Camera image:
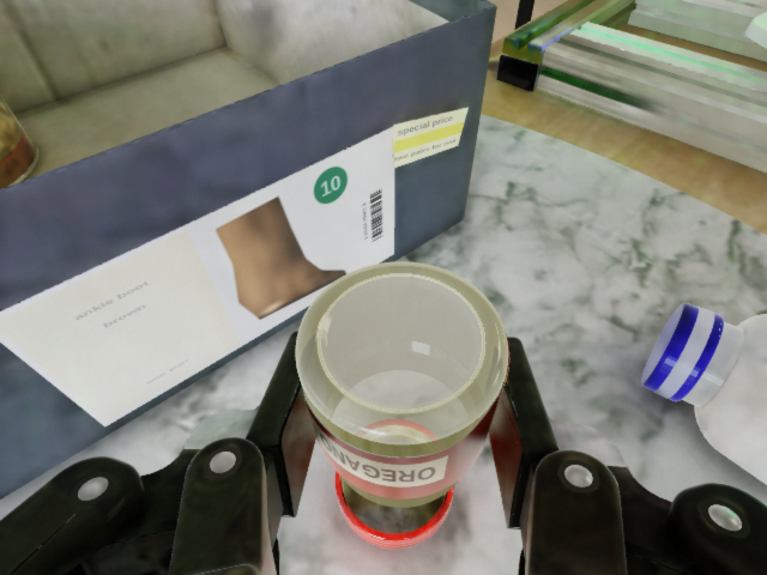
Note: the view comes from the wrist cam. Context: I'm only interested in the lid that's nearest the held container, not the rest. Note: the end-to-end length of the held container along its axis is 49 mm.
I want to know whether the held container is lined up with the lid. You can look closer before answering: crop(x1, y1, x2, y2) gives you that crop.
crop(140, 205, 510, 575)
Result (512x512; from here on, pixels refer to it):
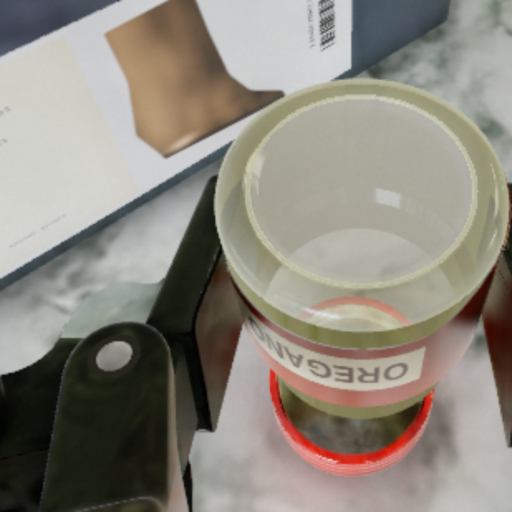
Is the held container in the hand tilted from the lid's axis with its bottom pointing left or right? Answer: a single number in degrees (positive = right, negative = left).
0
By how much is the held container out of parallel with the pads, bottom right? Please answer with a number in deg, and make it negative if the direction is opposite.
0
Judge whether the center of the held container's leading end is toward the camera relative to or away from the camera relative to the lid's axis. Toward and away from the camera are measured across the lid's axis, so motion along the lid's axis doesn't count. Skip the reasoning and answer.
Toward
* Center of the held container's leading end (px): x=360, y=314
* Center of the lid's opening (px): x=351, y=372
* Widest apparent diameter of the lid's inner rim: 157 px
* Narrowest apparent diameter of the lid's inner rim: 151 px
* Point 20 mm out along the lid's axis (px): x=351, y=344
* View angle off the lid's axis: 19°
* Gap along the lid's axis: 48.4 mm
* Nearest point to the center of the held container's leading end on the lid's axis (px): x=350, y=293
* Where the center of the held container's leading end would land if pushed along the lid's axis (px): x=359, y=391
